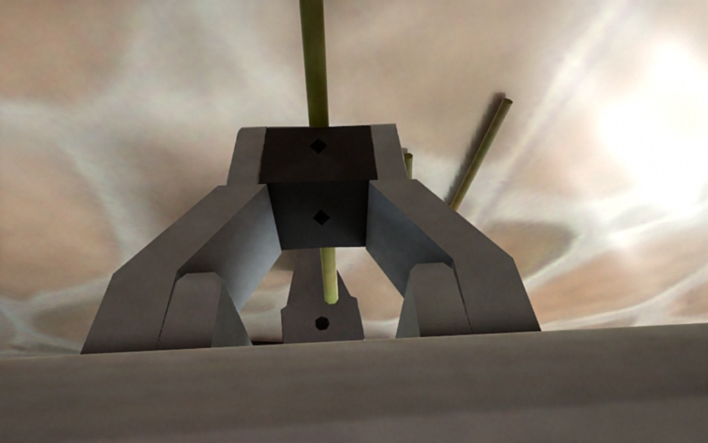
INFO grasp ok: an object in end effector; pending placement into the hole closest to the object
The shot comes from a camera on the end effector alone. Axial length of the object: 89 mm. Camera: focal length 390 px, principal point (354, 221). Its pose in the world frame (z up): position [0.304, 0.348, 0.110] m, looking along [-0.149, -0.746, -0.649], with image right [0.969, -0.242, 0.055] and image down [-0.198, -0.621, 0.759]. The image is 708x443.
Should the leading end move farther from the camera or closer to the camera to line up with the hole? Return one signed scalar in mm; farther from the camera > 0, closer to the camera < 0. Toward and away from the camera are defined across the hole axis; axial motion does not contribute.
2.8
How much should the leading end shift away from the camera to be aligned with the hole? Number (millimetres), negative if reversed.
2.8
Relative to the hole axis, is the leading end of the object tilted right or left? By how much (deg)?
Right, 1 degree
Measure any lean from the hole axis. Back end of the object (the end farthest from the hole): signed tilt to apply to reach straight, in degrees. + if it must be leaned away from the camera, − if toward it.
-5°
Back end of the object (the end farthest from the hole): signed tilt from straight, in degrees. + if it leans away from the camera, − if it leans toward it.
5°
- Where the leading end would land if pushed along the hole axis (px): (332, 330)
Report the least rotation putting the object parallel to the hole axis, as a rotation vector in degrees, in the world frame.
[4, -1, -1]
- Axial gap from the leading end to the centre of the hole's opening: 21.0 mm
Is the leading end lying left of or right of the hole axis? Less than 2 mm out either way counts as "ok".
Right
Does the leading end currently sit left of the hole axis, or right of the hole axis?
Right
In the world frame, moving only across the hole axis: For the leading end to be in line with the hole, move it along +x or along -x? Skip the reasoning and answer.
-x
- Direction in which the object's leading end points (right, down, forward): [0.00, 0.71, 0.71]
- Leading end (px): (331, 298)
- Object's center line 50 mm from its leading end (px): (321, 156)
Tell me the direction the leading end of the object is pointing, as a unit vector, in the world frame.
[-0.25, -0.97, 0.08]
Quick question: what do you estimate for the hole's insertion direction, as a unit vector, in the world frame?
[-0.26, -0.97, 0.00]
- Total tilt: 5 degrees
